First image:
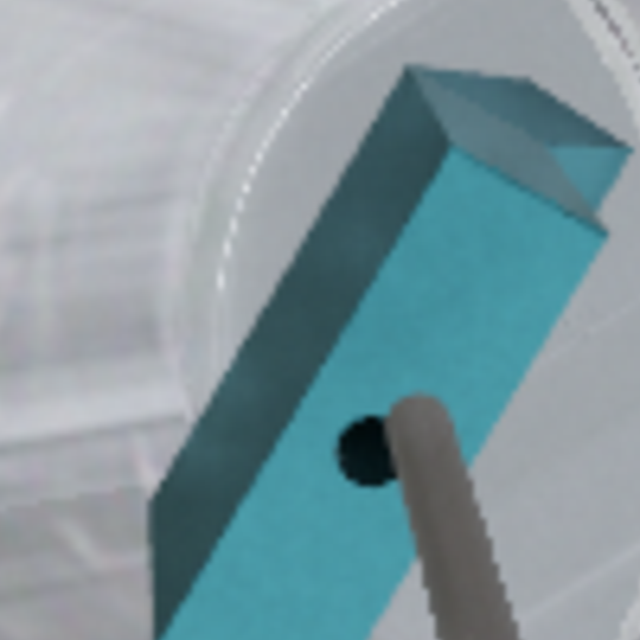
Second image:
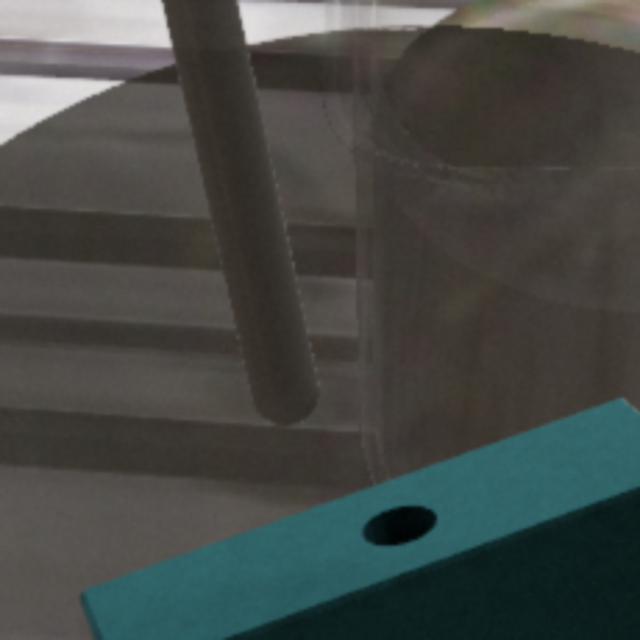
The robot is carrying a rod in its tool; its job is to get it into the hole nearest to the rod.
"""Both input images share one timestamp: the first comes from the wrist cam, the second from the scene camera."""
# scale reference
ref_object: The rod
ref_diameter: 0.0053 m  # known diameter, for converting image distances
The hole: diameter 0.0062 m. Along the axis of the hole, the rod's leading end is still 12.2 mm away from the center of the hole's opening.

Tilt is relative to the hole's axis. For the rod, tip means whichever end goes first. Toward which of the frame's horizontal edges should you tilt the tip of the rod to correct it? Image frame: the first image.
Toward the bottom edge

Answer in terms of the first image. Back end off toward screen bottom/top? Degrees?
Toward screen bottom, 3°

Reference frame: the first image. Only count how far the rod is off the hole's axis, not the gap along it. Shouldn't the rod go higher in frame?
No

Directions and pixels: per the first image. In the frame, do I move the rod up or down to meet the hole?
down
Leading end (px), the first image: (416, 417)
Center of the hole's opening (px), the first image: (372, 451)
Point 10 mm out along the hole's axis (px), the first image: (380, 481)
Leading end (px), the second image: (292, 422)
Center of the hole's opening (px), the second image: (399, 525)
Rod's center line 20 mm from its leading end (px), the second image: (239, 181)
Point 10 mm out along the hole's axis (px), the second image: (372, 417)
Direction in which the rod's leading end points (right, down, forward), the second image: [0.19, 0.92, 0.35]
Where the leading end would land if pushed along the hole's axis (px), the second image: (327, 555)
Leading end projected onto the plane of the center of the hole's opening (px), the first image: (404, 383)

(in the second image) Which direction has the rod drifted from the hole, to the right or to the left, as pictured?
It has drifted to the left.

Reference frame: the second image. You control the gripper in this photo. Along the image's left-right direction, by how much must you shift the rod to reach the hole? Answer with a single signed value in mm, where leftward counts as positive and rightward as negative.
-6 mm
